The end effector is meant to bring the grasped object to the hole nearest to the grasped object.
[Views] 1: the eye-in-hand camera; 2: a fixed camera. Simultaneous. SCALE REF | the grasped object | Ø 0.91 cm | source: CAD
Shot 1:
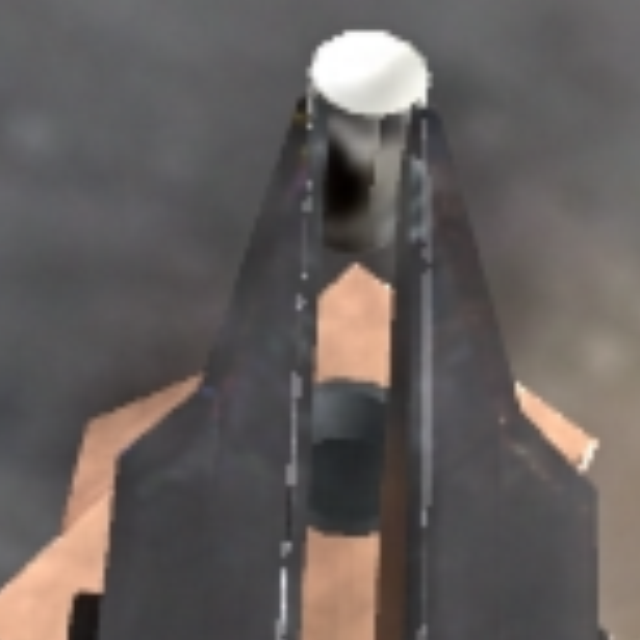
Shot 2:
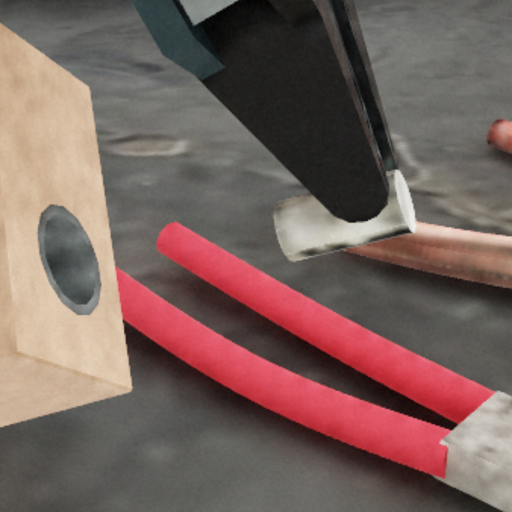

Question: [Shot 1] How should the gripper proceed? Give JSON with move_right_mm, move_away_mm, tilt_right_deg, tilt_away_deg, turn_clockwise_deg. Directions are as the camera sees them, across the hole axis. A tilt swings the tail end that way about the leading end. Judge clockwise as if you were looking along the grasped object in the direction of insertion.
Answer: {"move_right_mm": 2.5, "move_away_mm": -6.9, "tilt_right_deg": -1, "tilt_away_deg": -3, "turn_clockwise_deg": 0}
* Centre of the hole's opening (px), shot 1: [348, 455]
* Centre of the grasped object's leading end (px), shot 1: [351, 212]
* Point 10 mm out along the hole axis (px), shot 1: [354, 410]
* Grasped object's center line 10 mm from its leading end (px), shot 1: [361, 136]
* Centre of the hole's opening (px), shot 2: [70, 259]
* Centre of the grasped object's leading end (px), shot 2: [285, 231]
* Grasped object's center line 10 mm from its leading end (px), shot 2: [351, 214]
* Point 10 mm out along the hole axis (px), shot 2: [125, 240]
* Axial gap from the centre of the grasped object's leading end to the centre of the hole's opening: 33 mm
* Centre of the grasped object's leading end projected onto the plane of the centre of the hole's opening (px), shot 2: [93, 293]
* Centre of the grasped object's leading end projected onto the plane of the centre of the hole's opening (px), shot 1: [331, 394]
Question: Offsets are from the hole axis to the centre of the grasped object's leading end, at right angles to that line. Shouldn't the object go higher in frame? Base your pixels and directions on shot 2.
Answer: Yes
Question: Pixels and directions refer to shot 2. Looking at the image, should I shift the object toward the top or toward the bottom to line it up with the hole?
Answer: Shift it toward the top of the image.
